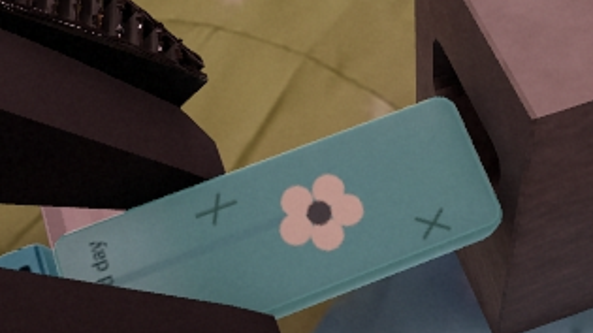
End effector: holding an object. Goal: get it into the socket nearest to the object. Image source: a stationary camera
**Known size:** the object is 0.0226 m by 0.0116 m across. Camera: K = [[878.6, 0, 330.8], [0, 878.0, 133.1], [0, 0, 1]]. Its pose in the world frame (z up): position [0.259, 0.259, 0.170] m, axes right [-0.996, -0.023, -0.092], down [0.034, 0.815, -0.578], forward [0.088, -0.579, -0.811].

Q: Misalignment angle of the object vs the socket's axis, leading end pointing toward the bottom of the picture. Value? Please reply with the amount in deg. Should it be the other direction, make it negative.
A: -3
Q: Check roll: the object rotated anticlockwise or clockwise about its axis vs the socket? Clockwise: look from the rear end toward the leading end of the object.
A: Clockwise
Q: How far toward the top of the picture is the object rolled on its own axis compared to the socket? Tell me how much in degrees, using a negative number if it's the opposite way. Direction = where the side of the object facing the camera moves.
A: -19
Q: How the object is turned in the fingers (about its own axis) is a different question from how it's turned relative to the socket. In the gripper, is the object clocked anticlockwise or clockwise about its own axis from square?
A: Clockwise
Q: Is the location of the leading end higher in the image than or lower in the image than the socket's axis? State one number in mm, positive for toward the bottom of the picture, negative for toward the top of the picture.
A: 6.5
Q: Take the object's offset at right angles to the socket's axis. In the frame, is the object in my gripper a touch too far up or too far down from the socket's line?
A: down
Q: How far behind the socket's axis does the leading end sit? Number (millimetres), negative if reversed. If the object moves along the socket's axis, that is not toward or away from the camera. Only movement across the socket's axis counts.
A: -5.5
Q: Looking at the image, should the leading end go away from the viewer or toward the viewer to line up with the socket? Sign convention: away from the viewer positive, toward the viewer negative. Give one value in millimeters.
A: 5.5
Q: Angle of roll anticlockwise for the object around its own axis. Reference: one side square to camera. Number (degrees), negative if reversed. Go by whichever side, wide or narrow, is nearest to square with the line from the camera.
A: 11
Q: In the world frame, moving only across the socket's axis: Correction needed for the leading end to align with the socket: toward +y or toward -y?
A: -y
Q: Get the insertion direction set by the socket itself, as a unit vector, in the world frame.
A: [-0.95, -0.32, 0.00]
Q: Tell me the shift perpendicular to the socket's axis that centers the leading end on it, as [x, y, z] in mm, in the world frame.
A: [2.7, -8.0, -1.2]
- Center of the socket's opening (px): (463, 122)
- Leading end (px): (475, 161)
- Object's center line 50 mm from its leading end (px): (171, 277)
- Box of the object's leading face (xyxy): [444, 89, 510, 231]
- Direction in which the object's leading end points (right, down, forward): [0.93, -0.34, 0.10]
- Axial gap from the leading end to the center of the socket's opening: 1.7 mm
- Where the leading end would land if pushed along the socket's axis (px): (485, 158)
